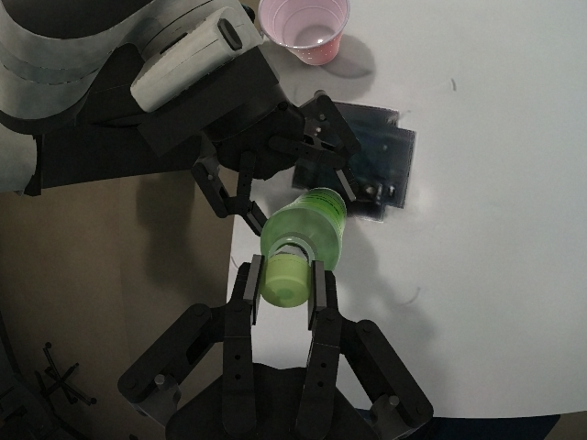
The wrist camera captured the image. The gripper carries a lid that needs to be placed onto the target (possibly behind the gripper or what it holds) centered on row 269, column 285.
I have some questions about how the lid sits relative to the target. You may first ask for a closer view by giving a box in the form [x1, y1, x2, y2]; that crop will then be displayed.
[260, 220, 360, 320]
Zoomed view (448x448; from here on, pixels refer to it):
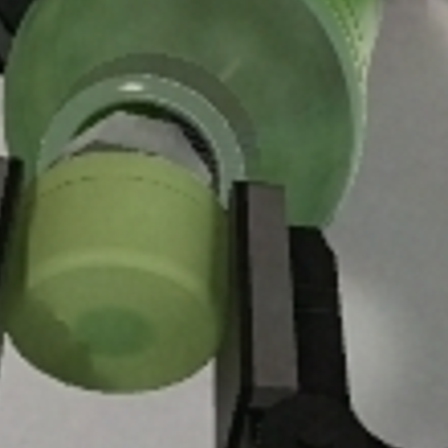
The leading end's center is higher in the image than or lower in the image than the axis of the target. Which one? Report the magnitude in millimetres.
1.9 mm higher
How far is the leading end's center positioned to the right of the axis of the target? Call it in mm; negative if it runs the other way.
3.0
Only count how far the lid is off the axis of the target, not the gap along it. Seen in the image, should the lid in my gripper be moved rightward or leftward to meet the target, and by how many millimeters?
Leftward, 3.0 mm
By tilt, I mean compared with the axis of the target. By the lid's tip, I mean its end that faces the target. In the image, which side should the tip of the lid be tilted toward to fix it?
Right
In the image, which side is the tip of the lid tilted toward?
Left
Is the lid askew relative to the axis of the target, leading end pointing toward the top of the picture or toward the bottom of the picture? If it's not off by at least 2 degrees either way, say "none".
Up
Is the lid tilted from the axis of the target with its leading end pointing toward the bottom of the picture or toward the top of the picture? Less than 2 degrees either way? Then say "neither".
Up
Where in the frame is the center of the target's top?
(113, 219)
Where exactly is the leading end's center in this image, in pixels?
(120, 229)
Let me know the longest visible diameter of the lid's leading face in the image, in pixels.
213
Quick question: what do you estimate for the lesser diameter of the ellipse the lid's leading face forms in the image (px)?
146
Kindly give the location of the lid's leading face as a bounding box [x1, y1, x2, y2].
[15, 151, 227, 299]
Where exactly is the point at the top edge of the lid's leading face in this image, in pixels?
(117, 151)
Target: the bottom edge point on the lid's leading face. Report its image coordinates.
(124, 299)
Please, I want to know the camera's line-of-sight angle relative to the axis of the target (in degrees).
24
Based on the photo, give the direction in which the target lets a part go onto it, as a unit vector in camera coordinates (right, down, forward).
[0.20, -0.20, 0.96]
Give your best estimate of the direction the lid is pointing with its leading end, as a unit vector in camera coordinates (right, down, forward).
[0.04, -0.60, 0.80]
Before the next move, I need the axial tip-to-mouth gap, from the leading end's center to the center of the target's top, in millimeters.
8.3
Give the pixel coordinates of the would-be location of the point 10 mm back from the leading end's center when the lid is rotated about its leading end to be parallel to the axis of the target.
(104, 256)
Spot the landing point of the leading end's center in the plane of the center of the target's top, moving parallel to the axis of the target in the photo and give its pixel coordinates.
(133, 208)
